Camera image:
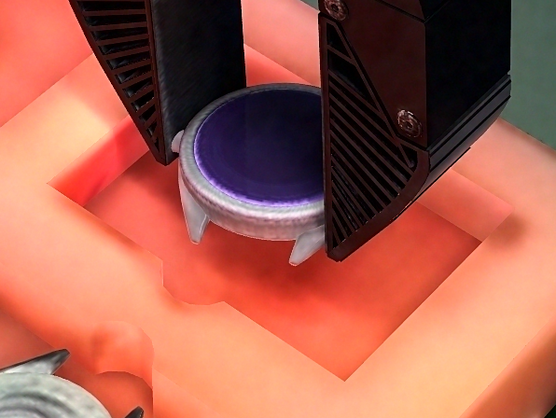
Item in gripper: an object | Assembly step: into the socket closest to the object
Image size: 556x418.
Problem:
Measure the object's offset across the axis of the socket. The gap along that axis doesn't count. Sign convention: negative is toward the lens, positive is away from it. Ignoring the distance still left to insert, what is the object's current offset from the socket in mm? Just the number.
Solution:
1
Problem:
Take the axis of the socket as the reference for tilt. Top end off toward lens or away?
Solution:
away
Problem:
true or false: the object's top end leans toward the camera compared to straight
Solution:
false
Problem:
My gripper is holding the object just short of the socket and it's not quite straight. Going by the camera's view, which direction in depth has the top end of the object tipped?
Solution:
Away from the camera
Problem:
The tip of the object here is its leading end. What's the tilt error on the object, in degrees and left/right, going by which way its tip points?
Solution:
1.9° right
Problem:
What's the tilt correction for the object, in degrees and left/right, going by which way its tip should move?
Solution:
1.9° left
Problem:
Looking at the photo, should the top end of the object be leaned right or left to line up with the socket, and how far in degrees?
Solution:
Right, 1.9°
